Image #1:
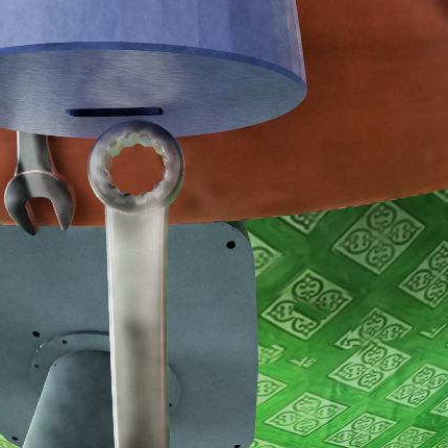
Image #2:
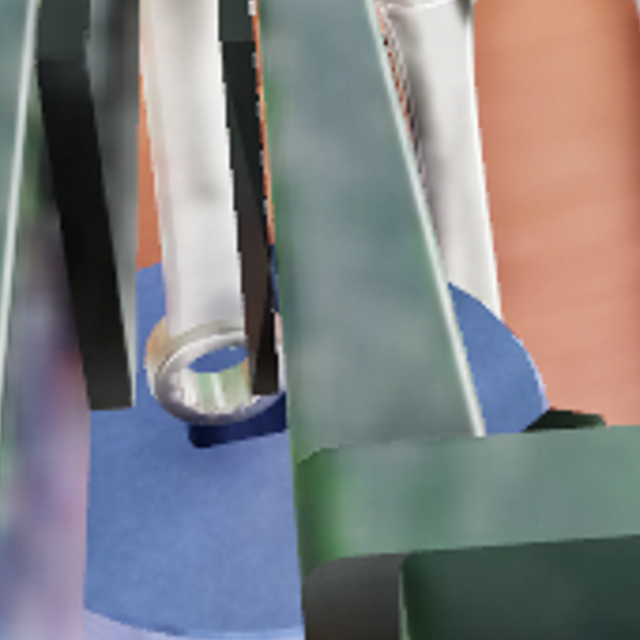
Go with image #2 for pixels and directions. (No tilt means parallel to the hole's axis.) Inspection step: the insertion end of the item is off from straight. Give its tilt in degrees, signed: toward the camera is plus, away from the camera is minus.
-7°
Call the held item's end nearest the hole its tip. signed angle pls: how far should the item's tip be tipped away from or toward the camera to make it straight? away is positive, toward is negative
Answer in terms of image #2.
-7°
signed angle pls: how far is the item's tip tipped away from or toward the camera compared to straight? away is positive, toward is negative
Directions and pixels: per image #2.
+7°
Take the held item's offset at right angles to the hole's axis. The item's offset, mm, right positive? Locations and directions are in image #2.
-3.5 mm
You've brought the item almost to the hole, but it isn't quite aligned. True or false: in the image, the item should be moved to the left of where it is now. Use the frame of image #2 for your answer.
False
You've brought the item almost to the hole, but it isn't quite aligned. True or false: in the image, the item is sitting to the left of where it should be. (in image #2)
True
